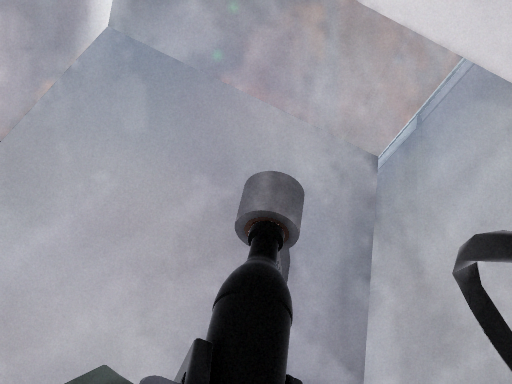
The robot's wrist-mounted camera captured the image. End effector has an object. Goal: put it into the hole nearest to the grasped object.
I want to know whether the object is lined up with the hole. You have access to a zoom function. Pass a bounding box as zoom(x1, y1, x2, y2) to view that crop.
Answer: zoom(150, 150, 370, 370)
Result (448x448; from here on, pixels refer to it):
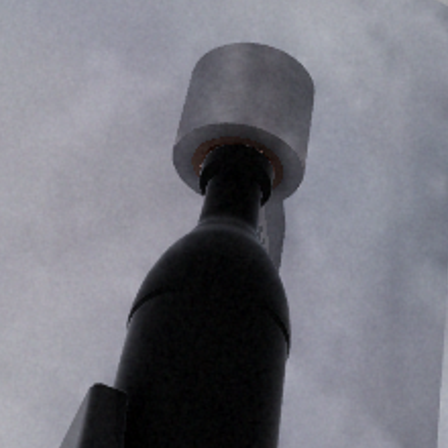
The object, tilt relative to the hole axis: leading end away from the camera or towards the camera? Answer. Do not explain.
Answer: away
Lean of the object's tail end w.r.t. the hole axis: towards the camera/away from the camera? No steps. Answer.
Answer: towards
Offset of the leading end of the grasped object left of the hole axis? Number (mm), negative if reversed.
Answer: -0.3
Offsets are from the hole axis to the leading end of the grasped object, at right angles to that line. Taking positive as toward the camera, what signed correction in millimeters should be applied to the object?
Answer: -4.5 mm
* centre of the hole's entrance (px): (237,167)
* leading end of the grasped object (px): (238,169)
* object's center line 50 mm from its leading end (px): (207,339)
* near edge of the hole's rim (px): (241,143)
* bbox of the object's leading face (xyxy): [202, 141, 274, 196]
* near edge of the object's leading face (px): (243,141)
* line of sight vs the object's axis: 42 degrees
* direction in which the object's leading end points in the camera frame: [0.14, -0.59, 0.80]
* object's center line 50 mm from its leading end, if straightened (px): (201,363)
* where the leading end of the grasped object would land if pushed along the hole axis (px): (240,155)
